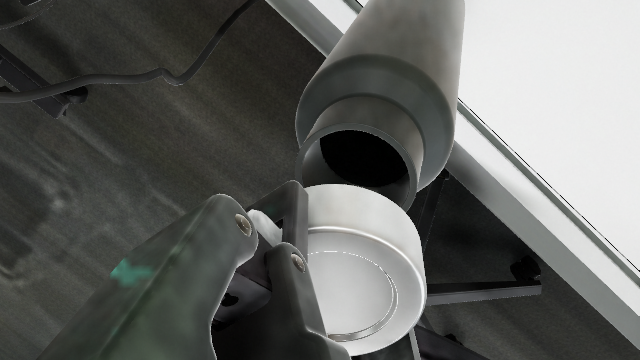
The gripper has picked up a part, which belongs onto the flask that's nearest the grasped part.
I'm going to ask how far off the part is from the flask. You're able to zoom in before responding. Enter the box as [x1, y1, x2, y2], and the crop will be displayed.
[180, 20, 520, 360]
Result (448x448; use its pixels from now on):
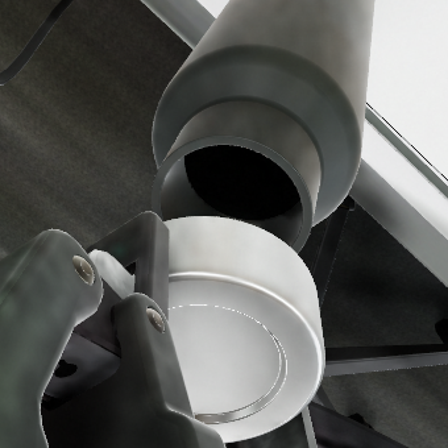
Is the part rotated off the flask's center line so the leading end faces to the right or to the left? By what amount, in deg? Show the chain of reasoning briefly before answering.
Leading end at (206, 305)
20 mm back along its center line: (202, 362)
If it were straight, that would be at (187, 358)
The difference has a component of 15.6 px to the right
At about 4.29 px/mm, that's 15.6 / 4.29 = 3.6 mm
Its back end leans asin(3.6 / 20) = 10° that way, so its leading end points to the left
Final answer: Left, 10 degrees
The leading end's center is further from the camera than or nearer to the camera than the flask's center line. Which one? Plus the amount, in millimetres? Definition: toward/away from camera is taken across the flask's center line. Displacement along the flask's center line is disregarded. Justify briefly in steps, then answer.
Leading end at (206, 305), flask at (230, 210)
Gap along the axis ≈ 36.0 mm
Pushed straight on, it lands at (232, 230)
Its miss has a component of 17.7 px further from the camera
Scale that way ≈ 2.81 px/mm
Offset = 17.7 / 2.81 = 6.3 mm
Final answer: Further, 6.3 mm
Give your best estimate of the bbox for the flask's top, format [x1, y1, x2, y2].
[150, 135, 312, 277]
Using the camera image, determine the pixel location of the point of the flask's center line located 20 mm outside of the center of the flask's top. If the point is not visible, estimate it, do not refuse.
(215, 248)
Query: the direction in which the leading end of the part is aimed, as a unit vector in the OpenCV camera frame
[0.07, -0.56, 0.83]
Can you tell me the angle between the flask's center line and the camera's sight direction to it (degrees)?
33 degrees
